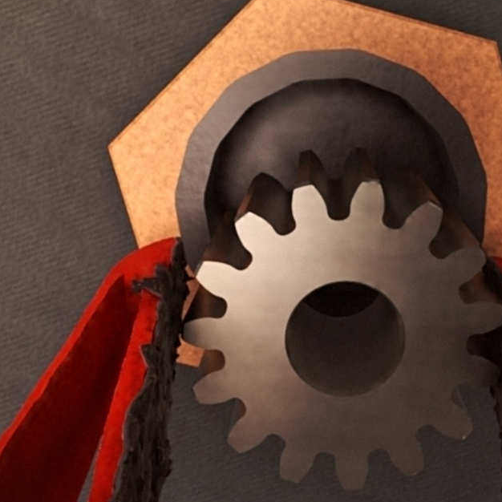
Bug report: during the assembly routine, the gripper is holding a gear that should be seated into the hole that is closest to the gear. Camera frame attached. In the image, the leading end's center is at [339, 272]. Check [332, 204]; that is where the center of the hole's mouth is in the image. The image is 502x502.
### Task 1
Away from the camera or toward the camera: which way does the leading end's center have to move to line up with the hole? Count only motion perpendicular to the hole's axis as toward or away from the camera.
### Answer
Toward
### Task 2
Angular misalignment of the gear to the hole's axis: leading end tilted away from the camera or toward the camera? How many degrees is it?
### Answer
Toward, 1°
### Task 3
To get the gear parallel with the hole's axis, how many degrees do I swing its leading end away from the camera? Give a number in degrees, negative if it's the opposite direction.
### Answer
1
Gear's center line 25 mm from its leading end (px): [345, 337]
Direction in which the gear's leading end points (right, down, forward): [-0.02, -0.11, 0.99]
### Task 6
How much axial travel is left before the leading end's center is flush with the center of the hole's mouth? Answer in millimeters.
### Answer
Hard to tell from nearly end-on: about 0 to 10 mm. A look from the side would settle it.
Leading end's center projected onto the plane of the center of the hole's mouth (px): [337, 258]
